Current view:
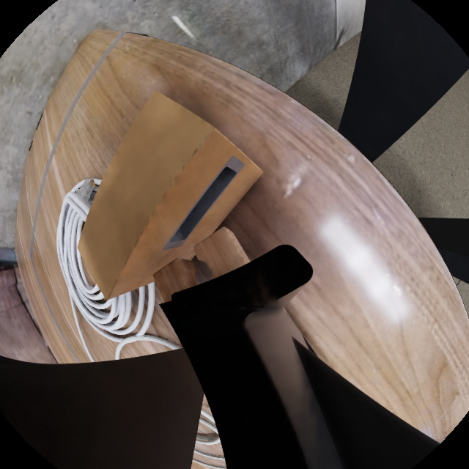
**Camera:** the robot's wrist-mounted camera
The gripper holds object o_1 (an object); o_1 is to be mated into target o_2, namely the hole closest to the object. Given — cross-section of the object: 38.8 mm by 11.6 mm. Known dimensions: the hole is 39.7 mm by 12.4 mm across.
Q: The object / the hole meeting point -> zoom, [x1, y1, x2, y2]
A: [80, 130, 270, 320]
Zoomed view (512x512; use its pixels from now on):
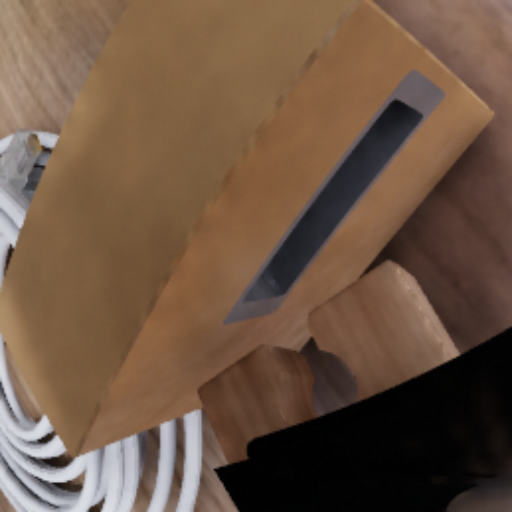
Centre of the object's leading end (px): (300, 332)
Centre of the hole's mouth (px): (330, 208)
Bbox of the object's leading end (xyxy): [193, 255, 412, 391]
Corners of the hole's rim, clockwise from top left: (394, 97), (425, 115), (284, 295), (240, 303)
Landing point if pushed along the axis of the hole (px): (264, 291)
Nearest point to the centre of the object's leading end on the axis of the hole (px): (371, 249)

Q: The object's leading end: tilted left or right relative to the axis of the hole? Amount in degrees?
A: Right, 15 degrees

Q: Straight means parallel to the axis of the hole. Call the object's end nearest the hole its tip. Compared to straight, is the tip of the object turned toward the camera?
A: No

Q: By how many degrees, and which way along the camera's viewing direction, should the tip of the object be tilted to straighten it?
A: 6° toward the camera

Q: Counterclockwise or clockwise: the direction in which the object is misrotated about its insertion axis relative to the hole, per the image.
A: clockwise

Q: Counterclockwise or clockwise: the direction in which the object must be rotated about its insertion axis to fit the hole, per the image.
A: counterclockwise

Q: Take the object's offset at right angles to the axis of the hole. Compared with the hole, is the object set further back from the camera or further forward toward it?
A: Further back

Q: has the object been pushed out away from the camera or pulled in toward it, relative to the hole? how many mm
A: pushed out away from the camera, 6.0 mm
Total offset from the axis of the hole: 17.8 mm
